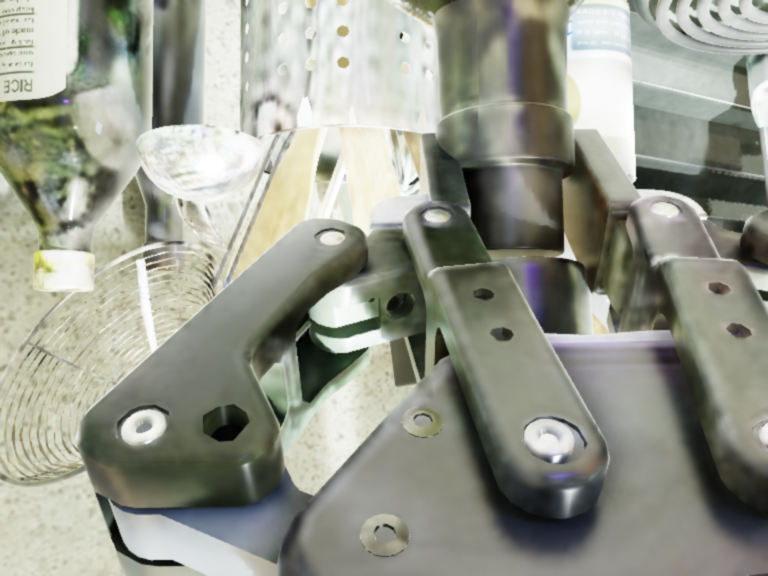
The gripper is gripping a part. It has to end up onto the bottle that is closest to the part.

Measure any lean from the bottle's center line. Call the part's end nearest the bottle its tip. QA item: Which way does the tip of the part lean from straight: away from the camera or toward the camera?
The tip leans 7° away from the camera.

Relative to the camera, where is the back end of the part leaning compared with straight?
Toward the camera

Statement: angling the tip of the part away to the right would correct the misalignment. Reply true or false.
true

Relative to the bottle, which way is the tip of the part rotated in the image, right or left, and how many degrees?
Left, 2 degrees

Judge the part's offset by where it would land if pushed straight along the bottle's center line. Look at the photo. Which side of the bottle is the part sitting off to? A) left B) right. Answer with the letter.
B

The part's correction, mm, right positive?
-2.0 mm
